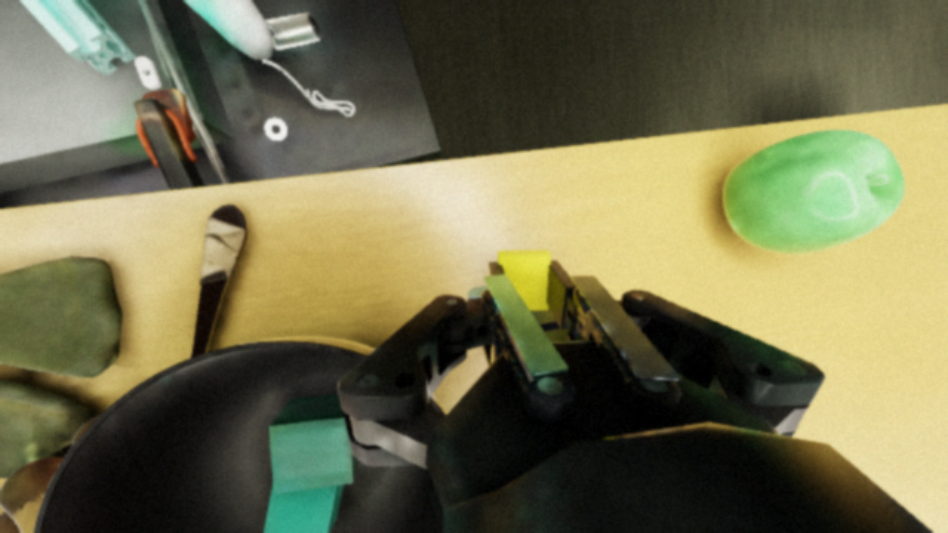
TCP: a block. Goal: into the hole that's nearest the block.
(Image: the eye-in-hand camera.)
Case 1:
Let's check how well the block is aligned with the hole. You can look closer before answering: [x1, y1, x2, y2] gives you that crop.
[390, 170, 600, 380]
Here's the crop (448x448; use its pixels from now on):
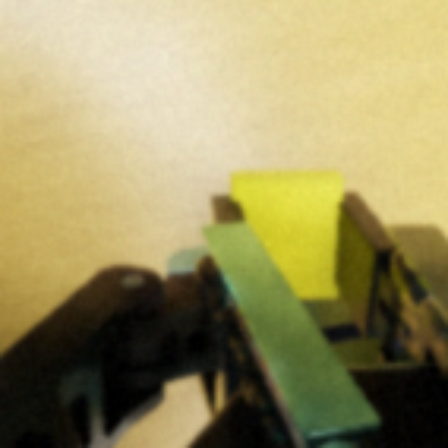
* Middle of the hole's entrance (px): [349, 331]
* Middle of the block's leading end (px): [282, 292]
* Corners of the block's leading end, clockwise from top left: [230, 285], [330, 286], [338, 300], [231, 299]
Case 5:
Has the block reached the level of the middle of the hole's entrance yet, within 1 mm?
No
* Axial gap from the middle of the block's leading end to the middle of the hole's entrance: 13.5 mm
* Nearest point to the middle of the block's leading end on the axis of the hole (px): [342, 283]
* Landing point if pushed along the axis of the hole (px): [289, 340]
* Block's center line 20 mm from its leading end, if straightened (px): [272, 219]
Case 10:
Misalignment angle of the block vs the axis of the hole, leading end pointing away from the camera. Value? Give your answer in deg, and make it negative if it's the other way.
+4.9
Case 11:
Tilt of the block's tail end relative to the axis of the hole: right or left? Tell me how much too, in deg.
Right, 8.8 degrees
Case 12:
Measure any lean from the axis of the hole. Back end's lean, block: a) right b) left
a
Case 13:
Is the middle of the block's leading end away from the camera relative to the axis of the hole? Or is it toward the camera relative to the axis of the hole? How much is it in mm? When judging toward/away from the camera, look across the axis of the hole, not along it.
Can't tell exactly from this view: probably between 7.0 mm toward and 5.0 mm away. A closer look or another angle would help.
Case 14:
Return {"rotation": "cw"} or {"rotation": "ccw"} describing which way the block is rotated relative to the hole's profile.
{"rotation": "cw"}
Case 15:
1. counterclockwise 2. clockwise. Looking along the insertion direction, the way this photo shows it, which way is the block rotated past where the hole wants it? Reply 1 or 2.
2
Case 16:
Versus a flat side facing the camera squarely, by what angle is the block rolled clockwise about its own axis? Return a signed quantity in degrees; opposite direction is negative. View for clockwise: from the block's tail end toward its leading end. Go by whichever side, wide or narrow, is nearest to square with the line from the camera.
-5.9
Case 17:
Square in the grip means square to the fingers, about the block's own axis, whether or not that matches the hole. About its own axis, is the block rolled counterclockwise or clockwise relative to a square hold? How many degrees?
Clockwise, 5.2 degrees
